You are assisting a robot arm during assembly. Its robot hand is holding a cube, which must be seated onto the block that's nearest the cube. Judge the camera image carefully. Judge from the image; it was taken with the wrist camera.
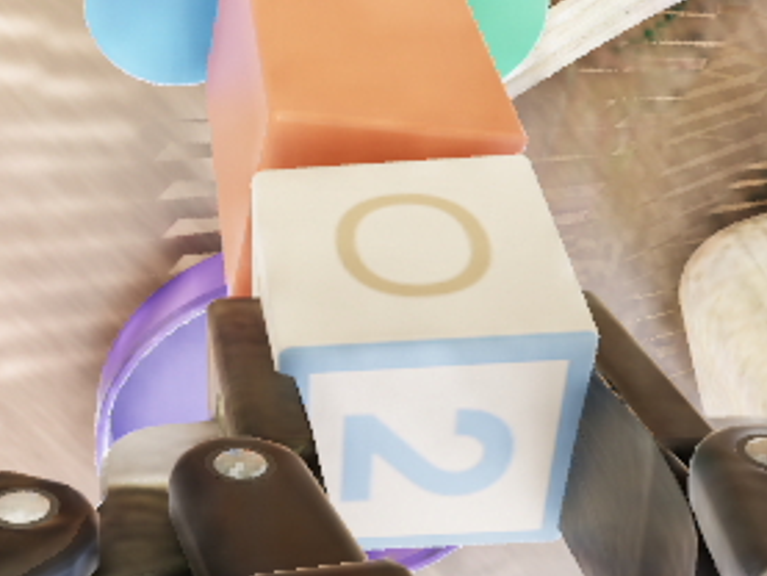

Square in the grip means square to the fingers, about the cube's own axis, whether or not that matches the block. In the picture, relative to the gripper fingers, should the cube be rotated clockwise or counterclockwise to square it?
It should be rotated clockwise.

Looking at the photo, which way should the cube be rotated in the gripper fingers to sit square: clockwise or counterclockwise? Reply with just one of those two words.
clockwise

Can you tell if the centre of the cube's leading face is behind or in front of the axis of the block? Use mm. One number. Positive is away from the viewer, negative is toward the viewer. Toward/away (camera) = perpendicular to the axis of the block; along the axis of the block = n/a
2.9

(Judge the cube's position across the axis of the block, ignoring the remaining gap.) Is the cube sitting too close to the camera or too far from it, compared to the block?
Too far

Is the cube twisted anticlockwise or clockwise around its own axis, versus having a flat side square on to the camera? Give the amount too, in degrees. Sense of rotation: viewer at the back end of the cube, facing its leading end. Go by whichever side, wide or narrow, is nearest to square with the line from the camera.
Clockwise, 12.9 deg

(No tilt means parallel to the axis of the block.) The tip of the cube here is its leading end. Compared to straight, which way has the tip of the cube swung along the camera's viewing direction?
Toward the camera

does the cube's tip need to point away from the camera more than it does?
yes

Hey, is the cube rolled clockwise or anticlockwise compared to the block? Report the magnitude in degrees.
Anticlockwise, 10.6 deg

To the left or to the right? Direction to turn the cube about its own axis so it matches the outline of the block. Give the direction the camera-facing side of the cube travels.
Right
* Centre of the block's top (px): (372, 232)
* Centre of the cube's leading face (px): (382, 263)
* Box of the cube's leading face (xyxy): [250, 148, 528, 365]
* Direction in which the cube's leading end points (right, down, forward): [0.02, -0.62, 0.78]
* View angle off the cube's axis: 40.6 deg
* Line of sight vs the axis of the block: 36.2 deg
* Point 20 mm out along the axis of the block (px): (399, 340)
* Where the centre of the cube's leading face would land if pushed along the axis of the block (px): (379, 251)
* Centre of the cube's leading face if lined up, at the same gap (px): (375, 244)
